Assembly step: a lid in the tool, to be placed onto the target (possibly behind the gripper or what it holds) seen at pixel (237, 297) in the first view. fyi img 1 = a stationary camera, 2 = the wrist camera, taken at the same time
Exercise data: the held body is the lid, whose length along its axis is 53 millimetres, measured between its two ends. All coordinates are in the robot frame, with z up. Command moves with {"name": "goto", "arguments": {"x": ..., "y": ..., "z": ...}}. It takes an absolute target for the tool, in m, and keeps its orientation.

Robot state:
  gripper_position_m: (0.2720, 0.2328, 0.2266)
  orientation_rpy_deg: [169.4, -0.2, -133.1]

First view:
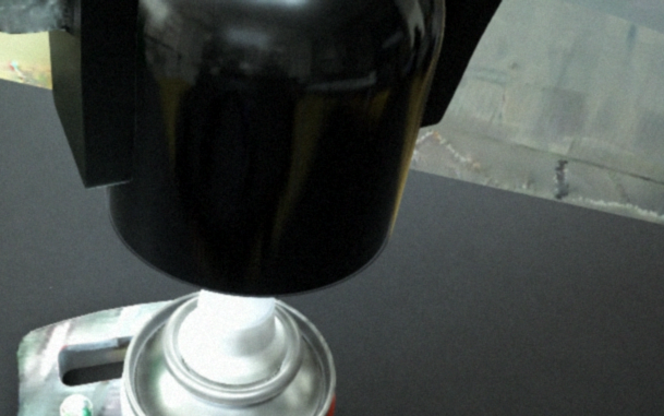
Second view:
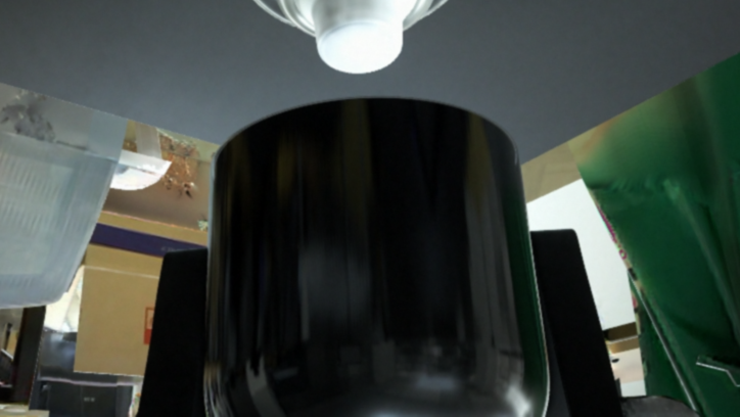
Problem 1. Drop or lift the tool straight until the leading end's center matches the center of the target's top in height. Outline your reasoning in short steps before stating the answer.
Now at (0.2720, 0.2328, 0.2266)
Move by (0.0000, 0.0000, -0.0273)
x: 0.2720 + 0.0000 = 0.2720
y: 0.2328 + 0.0000 = 0.2328
z: 0.2266 - 0.0273 = 0.1993
Answer: {"name": "goto", "arguments": {"x": 0.2720, "y": 0.2328, "z": 0.1993}}
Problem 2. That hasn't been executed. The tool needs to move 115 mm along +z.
{"name": "goto", "arguments": {"x": 0.2720, "y": 0.2328, "z": 0.3416}}
